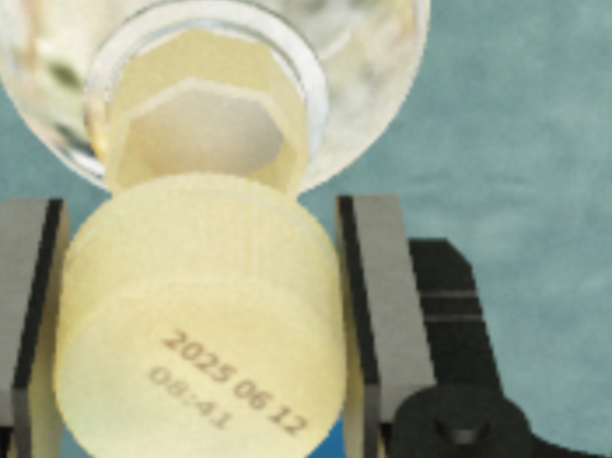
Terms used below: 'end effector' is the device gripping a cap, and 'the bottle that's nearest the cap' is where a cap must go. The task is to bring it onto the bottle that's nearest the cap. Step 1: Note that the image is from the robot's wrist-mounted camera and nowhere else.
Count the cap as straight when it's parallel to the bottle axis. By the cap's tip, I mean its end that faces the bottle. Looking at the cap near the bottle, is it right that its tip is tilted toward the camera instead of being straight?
Yes
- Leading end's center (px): [201, 284]
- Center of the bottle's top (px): [206, 168]
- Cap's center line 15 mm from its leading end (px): [200, 381]
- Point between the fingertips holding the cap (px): [202, 299]
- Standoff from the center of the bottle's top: 23.5 mm
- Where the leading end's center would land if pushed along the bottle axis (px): [201, 170]
